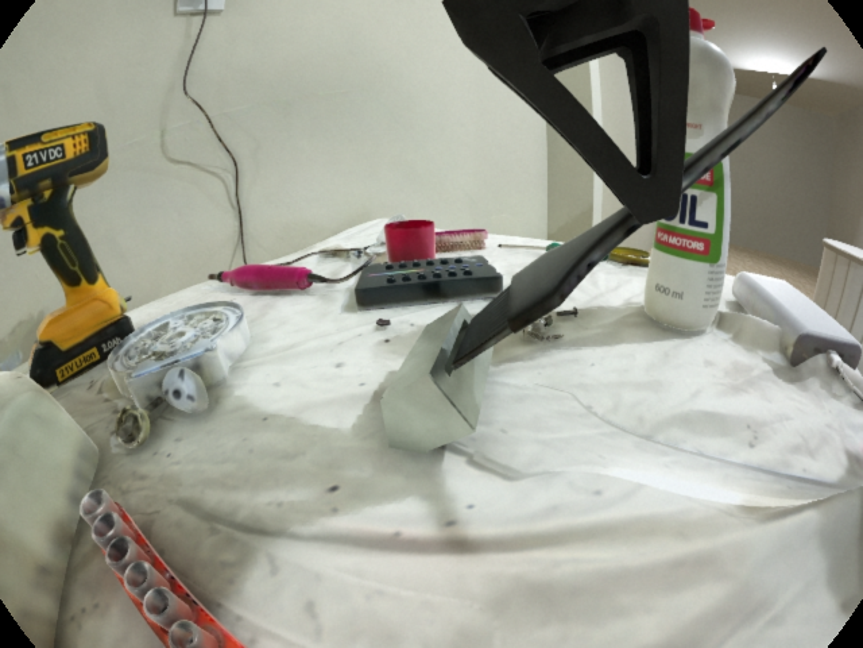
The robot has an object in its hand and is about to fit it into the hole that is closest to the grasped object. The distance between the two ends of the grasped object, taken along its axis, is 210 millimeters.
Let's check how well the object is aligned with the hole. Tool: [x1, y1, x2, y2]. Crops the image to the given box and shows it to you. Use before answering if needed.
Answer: [380, 80, 780, 480]
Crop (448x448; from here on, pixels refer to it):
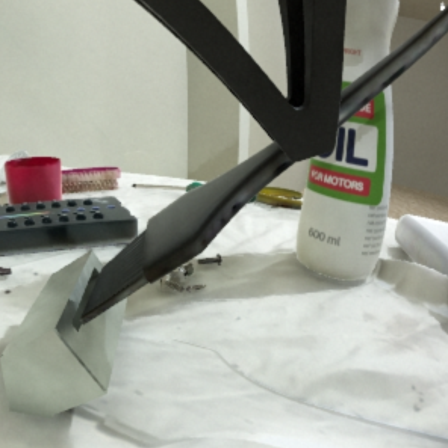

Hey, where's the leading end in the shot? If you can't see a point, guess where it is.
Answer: (92, 293)

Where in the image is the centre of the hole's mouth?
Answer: (88, 295)

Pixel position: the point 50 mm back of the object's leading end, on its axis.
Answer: (203, 212)

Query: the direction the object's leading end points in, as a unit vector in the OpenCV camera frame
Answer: [-0.68, 0.54, 0.49]

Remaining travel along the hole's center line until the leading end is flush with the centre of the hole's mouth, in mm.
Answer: 2.0 mm

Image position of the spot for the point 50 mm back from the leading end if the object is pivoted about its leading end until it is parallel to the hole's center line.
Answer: (212, 223)

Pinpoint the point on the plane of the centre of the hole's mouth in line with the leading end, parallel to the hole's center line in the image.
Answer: (88, 295)

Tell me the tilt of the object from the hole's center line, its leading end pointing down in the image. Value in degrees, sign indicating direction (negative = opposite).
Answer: 5

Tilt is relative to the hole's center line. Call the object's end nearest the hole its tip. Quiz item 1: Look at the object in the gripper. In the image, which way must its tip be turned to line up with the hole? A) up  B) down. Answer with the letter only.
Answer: A

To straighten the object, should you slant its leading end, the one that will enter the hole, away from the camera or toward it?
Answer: toward

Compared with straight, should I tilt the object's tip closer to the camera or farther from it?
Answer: Closer to the camera.

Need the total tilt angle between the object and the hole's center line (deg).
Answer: 7°

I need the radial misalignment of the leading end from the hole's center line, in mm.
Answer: 0.2 mm
